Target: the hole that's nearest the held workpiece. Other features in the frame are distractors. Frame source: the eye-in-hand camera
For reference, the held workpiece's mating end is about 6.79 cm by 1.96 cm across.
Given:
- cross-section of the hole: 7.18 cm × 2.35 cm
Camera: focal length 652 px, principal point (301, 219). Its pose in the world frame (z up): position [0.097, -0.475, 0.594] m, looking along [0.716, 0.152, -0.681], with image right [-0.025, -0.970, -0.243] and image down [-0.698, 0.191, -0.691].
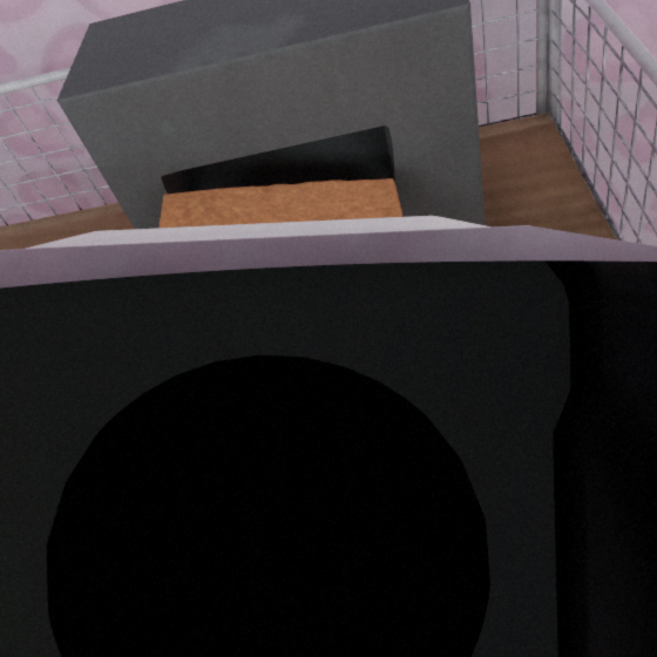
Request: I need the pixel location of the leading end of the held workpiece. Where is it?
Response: (279, 201)

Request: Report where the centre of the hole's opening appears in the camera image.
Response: (280, 179)

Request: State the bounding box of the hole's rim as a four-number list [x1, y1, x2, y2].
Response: [157, 124, 399, 226]

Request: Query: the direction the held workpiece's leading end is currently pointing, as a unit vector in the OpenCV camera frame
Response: [-0.05, -0.75, 0.66]

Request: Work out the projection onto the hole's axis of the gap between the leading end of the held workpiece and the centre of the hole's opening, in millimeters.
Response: 10 mm

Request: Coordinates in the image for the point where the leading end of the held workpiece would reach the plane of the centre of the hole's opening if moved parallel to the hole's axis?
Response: (279, 179)

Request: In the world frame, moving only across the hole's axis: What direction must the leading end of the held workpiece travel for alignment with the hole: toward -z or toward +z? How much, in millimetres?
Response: 0 mm

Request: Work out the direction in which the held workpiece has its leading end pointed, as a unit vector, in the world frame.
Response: [1.00, 0.01, 0.08]

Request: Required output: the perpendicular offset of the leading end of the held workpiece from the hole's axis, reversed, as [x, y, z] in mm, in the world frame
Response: [0.0, -0.2, -0.2]

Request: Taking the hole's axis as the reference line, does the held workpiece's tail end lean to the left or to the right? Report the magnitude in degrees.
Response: right, 1.6°

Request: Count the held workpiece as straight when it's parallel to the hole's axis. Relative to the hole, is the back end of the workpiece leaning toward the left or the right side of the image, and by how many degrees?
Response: Toward the right side, 1.6 degrees

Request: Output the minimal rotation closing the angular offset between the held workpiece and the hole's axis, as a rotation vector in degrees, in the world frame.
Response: [0, 5, 0]

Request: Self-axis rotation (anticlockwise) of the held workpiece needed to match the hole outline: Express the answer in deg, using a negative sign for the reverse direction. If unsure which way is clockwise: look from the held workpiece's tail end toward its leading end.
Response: 12.3

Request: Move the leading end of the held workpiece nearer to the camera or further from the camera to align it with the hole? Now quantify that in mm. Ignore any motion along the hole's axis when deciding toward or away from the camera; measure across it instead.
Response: 0 mm

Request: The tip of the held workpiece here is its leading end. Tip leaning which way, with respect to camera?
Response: Toward the camera.

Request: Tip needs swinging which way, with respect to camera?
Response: Away from the camera.
